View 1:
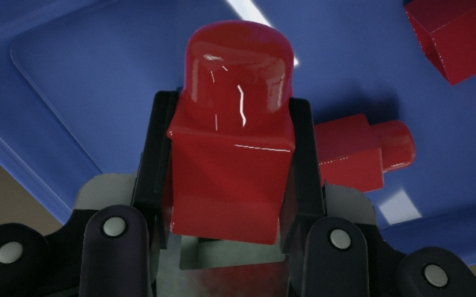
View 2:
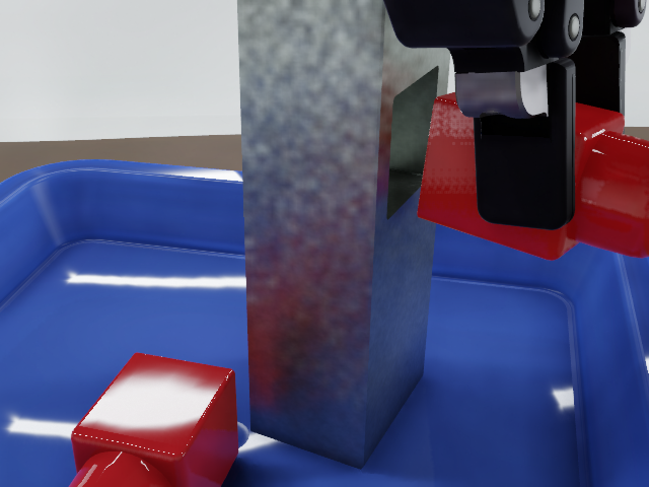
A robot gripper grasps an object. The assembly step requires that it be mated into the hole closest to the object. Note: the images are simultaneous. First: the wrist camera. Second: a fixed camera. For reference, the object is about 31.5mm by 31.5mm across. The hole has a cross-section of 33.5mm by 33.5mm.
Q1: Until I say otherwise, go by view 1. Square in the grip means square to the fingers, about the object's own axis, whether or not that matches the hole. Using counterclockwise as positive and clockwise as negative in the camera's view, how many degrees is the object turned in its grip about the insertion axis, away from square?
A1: -5°
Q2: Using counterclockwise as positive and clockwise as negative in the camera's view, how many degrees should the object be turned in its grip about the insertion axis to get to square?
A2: +5°
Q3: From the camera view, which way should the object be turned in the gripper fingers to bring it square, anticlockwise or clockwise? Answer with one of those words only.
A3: anticlockwise
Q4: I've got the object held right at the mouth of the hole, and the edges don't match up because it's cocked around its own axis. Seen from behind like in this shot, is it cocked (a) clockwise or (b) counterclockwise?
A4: a
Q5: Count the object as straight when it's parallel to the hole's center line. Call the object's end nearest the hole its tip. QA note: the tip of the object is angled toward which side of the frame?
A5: Left
